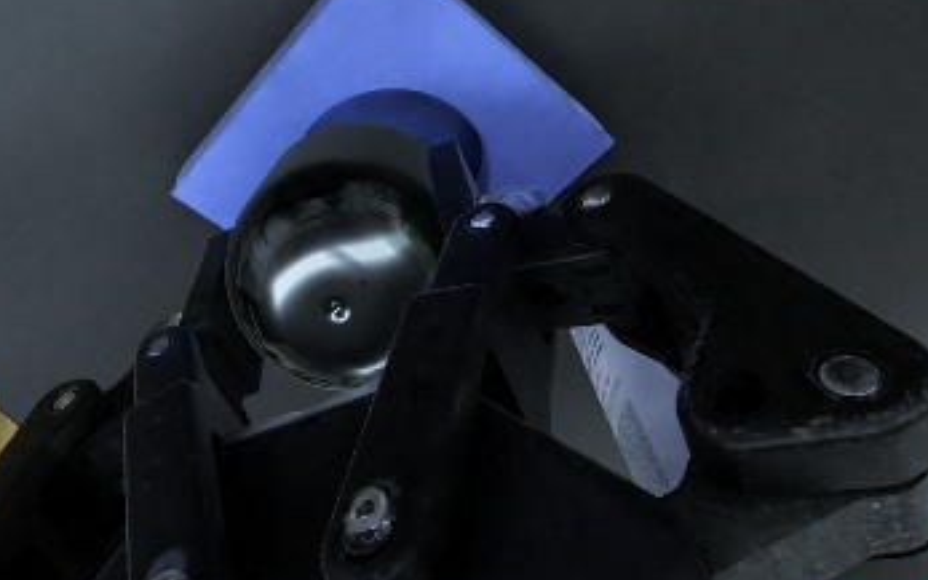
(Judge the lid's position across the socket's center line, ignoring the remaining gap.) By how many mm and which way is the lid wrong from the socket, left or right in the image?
9 mm left
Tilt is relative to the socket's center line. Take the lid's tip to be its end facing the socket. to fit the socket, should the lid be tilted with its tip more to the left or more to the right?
left
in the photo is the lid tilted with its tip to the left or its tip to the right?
right
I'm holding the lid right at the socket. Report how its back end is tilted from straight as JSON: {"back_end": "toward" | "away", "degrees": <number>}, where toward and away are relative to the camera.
{"back_end": "toward", "degrees": 13}
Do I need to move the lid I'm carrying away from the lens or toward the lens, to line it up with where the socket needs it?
I need to move it toward the lens.
